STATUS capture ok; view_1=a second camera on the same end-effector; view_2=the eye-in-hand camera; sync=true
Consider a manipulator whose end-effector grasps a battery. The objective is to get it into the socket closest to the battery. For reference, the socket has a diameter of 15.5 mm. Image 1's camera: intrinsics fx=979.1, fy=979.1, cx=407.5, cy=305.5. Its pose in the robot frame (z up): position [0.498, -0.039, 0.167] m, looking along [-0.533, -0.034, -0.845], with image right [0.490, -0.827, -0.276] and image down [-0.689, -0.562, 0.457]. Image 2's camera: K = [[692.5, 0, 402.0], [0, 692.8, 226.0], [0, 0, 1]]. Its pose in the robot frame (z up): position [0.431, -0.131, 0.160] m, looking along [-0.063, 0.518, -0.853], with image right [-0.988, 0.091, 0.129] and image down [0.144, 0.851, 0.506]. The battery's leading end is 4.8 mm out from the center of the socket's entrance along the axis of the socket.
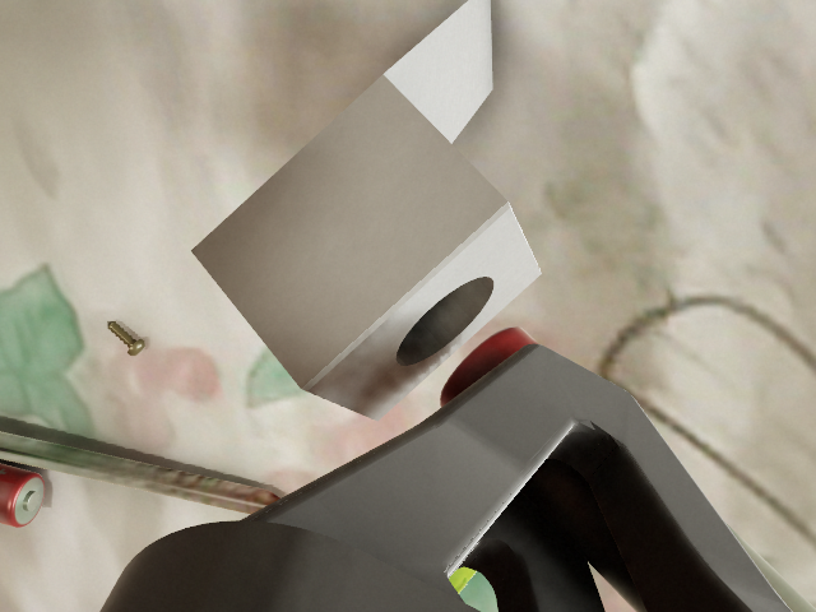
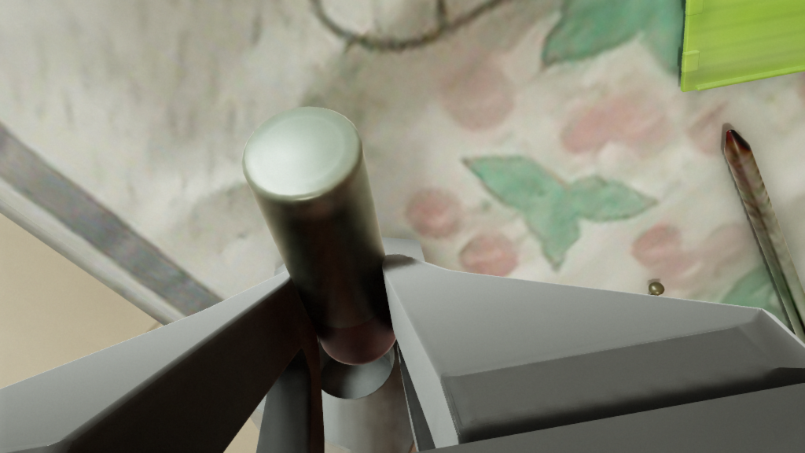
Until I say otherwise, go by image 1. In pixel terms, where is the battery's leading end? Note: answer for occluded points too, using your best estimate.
(472,358)
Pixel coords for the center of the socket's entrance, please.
(445,322)
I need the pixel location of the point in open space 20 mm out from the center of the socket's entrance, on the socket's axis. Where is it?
(555,445)
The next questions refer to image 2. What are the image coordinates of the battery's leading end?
(360,331)
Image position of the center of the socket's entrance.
(351,356)
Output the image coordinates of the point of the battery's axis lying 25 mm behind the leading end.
(336,258)
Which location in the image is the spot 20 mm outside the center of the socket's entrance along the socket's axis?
(339,306)
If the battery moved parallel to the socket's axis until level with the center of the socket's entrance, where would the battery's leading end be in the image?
(362,342)
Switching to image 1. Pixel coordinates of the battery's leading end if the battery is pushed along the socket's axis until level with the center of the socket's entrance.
(447,331)
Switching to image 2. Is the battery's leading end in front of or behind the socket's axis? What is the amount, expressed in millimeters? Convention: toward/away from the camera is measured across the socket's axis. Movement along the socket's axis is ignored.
2.2 mm behind
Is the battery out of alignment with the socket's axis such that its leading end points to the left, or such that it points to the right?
Right
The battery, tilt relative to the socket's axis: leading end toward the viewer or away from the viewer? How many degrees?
1 deg toward
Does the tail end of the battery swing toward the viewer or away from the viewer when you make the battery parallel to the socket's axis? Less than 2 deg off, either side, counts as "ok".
ok
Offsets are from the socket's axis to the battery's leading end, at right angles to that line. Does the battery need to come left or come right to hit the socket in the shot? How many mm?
Left, 2.5 mm
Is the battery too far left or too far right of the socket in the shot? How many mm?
Right, 2.5 mm
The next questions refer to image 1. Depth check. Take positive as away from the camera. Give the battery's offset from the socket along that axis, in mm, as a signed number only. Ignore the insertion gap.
+3.3
